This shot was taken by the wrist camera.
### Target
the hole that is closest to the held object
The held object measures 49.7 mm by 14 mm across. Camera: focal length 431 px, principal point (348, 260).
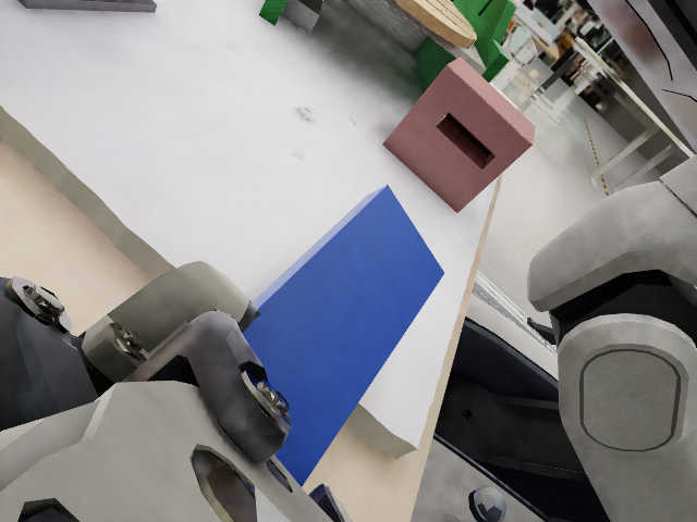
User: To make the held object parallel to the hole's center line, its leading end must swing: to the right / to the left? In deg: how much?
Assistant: 10° left
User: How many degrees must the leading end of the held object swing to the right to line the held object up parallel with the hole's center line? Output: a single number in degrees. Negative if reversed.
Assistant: -10
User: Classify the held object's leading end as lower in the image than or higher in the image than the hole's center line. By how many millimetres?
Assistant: 0.4 mm higher
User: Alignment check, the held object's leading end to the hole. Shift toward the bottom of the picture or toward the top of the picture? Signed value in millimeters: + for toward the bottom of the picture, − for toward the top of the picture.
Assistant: 0.4
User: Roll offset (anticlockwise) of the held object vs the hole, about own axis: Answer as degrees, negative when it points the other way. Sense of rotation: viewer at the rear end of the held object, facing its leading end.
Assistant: -17
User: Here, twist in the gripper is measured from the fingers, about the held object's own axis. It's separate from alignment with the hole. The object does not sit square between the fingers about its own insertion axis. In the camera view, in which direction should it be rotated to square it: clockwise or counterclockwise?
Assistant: Counterclockwise
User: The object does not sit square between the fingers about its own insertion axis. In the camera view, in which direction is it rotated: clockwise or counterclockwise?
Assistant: Clockwise
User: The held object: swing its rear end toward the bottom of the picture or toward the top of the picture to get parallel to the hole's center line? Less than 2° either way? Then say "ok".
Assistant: Up
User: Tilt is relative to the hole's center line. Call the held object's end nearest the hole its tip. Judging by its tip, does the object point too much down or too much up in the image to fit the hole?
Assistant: up
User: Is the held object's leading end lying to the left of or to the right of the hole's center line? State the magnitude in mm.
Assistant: 0.1 mm left
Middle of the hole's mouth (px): (465, 141)
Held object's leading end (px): (406, 234)
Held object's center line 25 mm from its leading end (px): (380, 265)
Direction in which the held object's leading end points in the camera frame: [0.53, -0.57, 0.63]
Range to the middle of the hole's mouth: 36.2 cm
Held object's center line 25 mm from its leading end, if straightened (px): (390, 259)
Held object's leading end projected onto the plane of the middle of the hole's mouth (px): (465, 140)
